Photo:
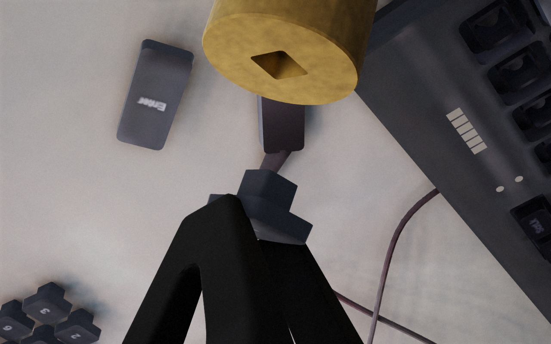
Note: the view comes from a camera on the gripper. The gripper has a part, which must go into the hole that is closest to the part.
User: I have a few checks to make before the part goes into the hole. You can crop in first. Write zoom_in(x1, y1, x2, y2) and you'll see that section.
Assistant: zoom_in(170, 0, 460, 290)
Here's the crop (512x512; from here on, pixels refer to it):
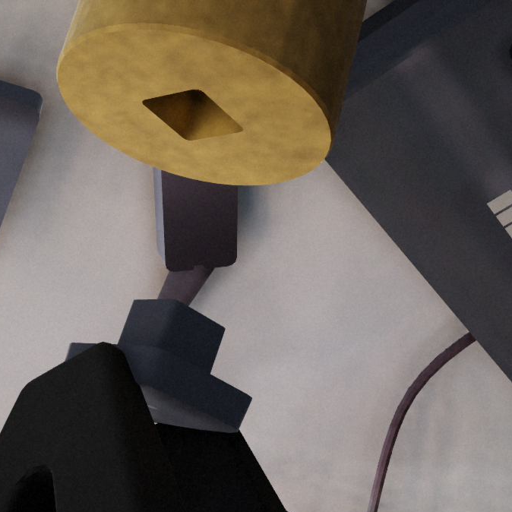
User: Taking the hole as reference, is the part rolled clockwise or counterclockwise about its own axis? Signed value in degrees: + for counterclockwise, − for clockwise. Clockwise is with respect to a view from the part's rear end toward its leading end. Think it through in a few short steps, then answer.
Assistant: Across its leading end, its midline runs from (152,299) to (204,329)
Matched to the hole, that would run from (156,299) to (201,329)
So it's rolled about 8° counterclockwise
Answer: 8
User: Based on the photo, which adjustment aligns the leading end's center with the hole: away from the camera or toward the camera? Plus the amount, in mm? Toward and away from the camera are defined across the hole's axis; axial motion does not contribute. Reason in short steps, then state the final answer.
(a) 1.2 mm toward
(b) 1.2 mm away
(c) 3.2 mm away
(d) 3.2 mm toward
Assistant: Leading end at (179,314), hole at (192,116)
Gap along the axis ≈ 24.0 mm
Pushed straight in, it lands at (227,139)
Its miss has a component of 12.6 px away from the camera
Scale that way ≈ 3.91 px/mm
Offset = 12.6 / 3.91 = 3.2 mm
Answer: d
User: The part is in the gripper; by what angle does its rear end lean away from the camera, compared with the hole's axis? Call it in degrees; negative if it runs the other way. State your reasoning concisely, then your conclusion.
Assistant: If it were straight, the part would be seen about 71° from end-on
It's seen about 75° from end-on
Its rear end leans 75 - 71 = 4° away from the camera, so its leading end points toward the camera
Answer: 4
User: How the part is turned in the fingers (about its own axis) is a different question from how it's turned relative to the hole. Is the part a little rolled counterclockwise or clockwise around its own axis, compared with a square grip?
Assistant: counterclockwise
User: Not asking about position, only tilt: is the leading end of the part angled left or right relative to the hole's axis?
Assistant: right
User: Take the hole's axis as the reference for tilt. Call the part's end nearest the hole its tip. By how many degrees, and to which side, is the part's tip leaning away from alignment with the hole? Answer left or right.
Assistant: 4 degrees, right
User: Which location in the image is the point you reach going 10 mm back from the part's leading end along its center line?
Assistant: (151,393)
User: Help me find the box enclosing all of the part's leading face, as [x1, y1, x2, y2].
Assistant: [130, 298, 228, 329]
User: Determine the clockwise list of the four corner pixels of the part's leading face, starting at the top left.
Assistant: (130,299), (175,298), (228,329), (182,328)
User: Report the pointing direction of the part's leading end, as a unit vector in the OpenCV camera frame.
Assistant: [0.32, -0.91, 0.27]
